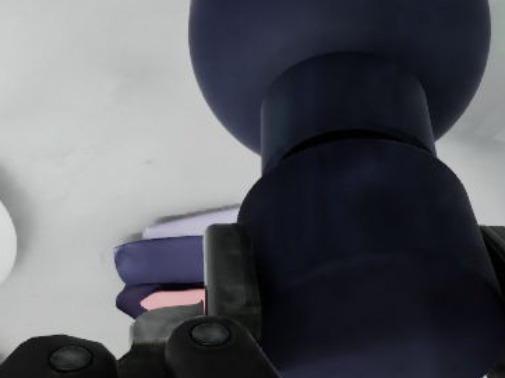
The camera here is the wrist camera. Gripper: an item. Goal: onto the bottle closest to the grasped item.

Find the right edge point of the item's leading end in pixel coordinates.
[469, 208]

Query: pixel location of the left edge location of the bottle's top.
[260, 190]

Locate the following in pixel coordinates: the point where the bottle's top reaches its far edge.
[354, 239]

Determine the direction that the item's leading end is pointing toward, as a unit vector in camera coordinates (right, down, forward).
[0.02, -0.62, 0.79]

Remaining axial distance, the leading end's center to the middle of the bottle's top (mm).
19.1 mm

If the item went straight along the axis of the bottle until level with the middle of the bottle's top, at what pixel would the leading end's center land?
[343, 147]

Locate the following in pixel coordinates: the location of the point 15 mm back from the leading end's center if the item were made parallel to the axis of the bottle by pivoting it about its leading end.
[357, 291]

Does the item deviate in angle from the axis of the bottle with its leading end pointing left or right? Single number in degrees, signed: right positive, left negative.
-4

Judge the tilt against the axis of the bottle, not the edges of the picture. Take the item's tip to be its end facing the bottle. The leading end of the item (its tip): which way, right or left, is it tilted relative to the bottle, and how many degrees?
Left, 4°

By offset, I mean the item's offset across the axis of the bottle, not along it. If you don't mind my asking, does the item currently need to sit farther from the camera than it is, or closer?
farther

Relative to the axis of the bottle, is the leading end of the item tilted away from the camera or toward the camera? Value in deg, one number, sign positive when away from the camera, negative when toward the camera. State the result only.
4

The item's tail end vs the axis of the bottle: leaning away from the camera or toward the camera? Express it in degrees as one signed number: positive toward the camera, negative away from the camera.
4
